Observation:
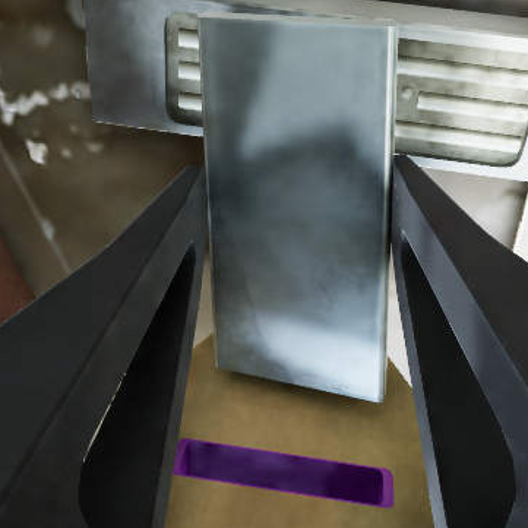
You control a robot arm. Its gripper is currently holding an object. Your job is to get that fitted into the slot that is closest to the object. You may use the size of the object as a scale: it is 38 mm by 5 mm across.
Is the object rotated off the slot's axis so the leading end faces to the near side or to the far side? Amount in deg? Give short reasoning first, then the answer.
Leading end at (298, 375)
50 mm back along its center line: (296, 166)
If it were straight, that would be at (311, 178)
The difference has a component of 11.9 px to the far side
At about 2.85 px/mm, that's 11.9 / 2.85 = 4.2 mm
Its rear end leans asin(4.2 / 50) = 5° that way, so its leading end points to the near side
So: Near side, 5°

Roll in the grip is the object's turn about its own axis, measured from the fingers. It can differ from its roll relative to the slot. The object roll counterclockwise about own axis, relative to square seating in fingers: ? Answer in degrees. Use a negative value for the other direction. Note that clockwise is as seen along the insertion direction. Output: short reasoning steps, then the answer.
Across its leading end, its midline runs from (217, 358) to (385, 393)
Square in the fingers, that would run from (211, 376) to (384, 374)
So it's rolled about 15° clockwise
So: -15

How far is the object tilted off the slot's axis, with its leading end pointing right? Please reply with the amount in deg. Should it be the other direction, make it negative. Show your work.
Leading end at (298, 375)
50 mm back along its center line: (296, 166)
If it were straight, that would be at (311, 178)
The difference has a component of 16.2 px left
At about 5.14 px/mm, that's 16.2 / 5.14 = 3.2 mm
Its rear end leans asin(3.2 / 50) = 4° that way, so its leading end points right
So: 4

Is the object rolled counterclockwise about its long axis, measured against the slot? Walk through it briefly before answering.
Across its leading end, its midline runs from (217, 358) to (385, 393)
Matched to the slot, that would run from (213, 368) to (385, 382)
So it's rolled about 8° clockwise
So: No

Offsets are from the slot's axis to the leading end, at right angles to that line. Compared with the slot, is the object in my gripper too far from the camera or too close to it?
It's too far from the camera.

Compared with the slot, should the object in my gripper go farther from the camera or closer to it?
It should go closer to the camera.
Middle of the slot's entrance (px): (281, 471)
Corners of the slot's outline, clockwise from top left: (187, 440), (383, 469), (384, 506), (177, 473)
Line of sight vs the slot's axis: 33°
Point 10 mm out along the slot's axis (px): (283, 434)
